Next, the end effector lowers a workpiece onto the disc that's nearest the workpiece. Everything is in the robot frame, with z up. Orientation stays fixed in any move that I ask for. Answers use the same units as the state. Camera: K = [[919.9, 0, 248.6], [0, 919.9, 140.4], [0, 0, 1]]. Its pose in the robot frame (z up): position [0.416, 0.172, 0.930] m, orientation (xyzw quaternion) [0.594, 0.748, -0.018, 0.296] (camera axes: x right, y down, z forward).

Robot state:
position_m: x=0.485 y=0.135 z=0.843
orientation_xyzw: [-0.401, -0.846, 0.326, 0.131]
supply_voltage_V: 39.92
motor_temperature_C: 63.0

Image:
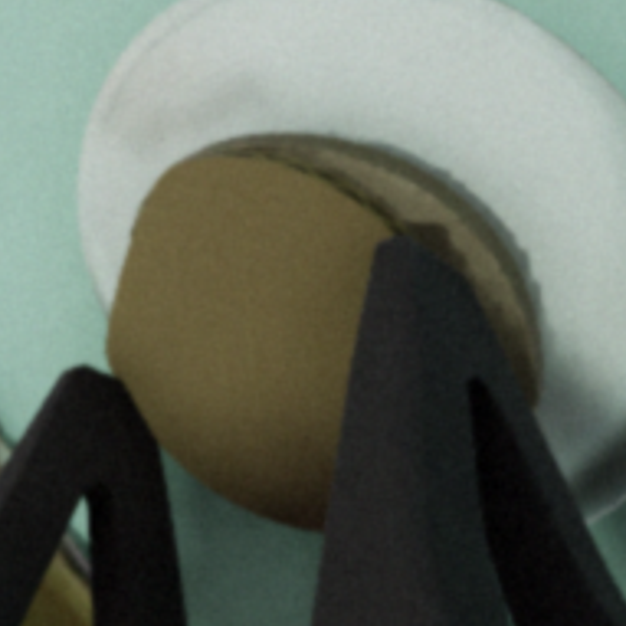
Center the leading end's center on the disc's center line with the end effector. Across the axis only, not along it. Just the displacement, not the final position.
x=-0.002 y=0.004 z=0.000
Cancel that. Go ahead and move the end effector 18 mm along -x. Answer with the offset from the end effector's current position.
x=-0.018 y=0.000 z=0.000
